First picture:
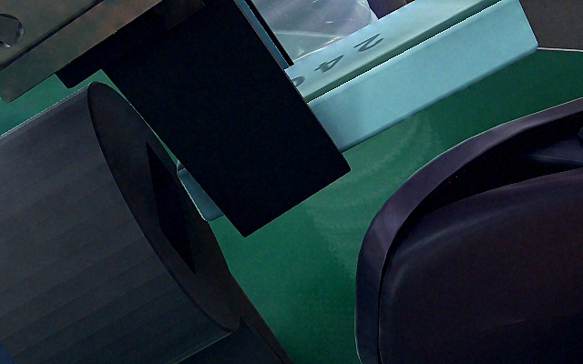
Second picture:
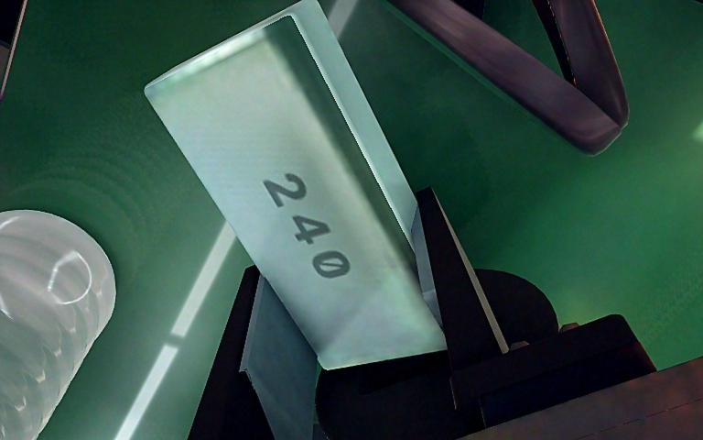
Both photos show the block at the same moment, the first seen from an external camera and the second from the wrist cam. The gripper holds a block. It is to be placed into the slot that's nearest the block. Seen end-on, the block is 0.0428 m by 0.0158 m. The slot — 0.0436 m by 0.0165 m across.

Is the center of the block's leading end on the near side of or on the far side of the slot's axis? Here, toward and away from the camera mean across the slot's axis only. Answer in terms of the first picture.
Far side
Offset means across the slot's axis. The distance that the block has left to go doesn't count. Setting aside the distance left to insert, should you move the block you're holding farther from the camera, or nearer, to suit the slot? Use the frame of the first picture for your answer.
Nearer
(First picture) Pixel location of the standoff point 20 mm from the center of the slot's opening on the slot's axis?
(237, 165)
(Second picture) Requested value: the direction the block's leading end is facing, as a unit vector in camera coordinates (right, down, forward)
[0.45, 0.81, 0.38]
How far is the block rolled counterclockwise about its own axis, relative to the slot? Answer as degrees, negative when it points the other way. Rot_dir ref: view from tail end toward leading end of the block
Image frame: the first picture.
-16
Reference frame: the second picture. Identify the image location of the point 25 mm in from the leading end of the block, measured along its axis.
(356, 271)
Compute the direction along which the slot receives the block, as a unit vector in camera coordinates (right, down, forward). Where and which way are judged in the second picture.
[0.44, 0.79, 0.42]
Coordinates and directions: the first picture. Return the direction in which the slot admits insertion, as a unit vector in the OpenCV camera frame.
[-0.87, 0.49, 0.10]
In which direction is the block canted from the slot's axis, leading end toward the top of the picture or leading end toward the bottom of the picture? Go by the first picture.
Up
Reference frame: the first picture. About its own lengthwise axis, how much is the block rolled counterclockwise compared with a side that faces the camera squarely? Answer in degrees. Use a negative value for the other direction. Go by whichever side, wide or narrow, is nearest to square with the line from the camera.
15
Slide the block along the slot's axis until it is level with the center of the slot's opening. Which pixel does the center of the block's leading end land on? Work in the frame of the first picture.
(164, 187)
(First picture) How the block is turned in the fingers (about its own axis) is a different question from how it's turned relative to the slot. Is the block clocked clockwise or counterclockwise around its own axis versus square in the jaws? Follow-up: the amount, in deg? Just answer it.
Clockwise, 15°
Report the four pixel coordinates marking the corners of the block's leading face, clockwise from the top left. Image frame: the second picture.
(339, 335), (472, 309), (465, 349), (323, 373)
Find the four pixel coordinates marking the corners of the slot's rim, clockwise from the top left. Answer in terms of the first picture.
(144, 138), (176, 182), (196, 277), (160, 230)
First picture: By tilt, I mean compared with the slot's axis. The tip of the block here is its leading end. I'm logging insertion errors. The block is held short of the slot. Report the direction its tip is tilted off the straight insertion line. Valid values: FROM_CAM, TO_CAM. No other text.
TO_CAM
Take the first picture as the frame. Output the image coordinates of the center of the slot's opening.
(169, 204)
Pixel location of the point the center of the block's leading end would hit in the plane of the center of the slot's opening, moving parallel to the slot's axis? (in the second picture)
(407, 361)
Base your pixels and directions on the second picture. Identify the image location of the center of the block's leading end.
(396, 342)
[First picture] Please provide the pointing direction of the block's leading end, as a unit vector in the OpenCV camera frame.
[-0.88, 0.46, 0.07]
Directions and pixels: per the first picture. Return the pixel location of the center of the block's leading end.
(190, 172)
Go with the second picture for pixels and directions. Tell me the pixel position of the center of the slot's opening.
(427, 351)
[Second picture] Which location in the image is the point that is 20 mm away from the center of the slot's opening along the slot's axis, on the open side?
(398, 298)
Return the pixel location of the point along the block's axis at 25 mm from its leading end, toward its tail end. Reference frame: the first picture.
(276, 127)
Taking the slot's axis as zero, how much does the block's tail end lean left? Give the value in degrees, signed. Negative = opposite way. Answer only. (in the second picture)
0
